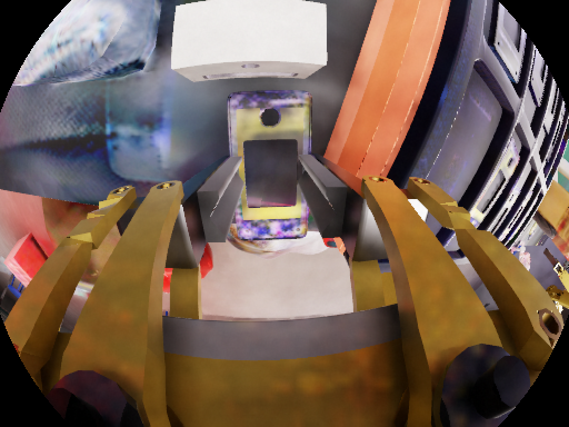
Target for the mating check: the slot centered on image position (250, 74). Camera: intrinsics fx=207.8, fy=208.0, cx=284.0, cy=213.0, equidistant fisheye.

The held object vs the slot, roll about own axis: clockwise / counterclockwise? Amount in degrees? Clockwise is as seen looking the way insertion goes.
Counterclockwise, 4.7°

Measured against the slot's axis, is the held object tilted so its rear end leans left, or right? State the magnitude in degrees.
Right, 0.8°

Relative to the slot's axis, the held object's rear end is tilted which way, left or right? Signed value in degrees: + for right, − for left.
0.8

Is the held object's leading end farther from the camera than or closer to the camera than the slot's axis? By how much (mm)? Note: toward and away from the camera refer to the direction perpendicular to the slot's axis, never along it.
Hard to tell from this view: somewhere between 5.0 mm closer and 9.0 mm farther. I'd look again from closer, or from another side.

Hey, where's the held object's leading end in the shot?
(269, 90)

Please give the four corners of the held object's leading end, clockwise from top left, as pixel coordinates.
(228, 92), (310, 90), (308, 92), (230, 93)

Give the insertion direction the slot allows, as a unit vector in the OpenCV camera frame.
[0.01, -0.90, -0.44]

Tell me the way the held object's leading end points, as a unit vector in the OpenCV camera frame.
[0.00, -0.90, -0.44]

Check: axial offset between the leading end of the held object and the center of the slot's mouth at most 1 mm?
No

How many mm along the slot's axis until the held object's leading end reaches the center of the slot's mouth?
11.8 mm

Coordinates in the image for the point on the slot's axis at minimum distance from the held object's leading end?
(250, 91)

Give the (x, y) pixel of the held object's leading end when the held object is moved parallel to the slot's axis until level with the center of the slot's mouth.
(269, 72)

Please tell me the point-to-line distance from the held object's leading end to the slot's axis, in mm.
12.1 mm
